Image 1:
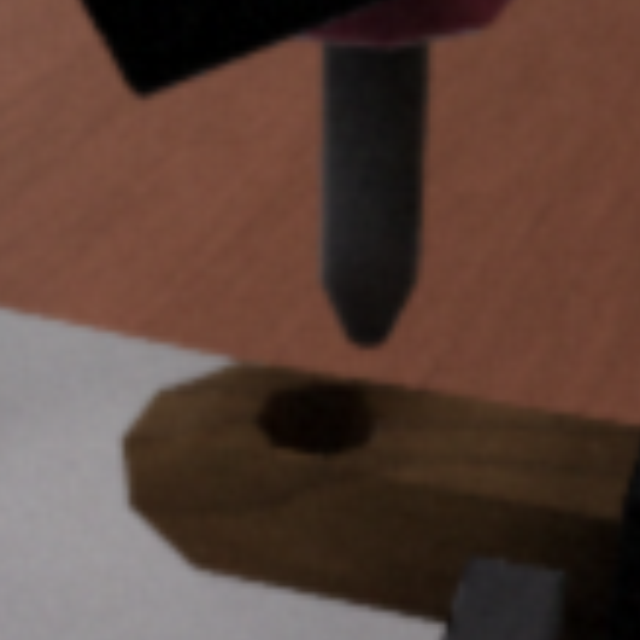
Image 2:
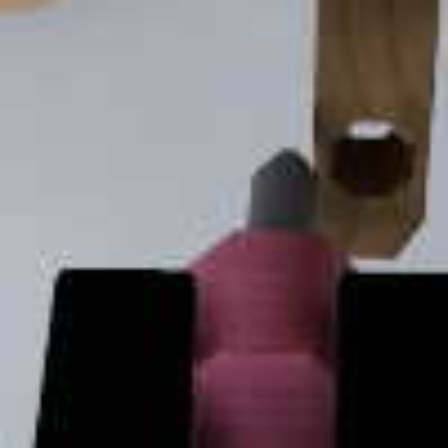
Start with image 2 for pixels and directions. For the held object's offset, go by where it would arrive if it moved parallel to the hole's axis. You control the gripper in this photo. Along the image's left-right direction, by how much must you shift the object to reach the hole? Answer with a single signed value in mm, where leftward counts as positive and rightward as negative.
-6.4 mm
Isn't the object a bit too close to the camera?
Yes
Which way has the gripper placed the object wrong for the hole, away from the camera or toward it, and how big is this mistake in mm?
Toward the camera, 0.7 mm.
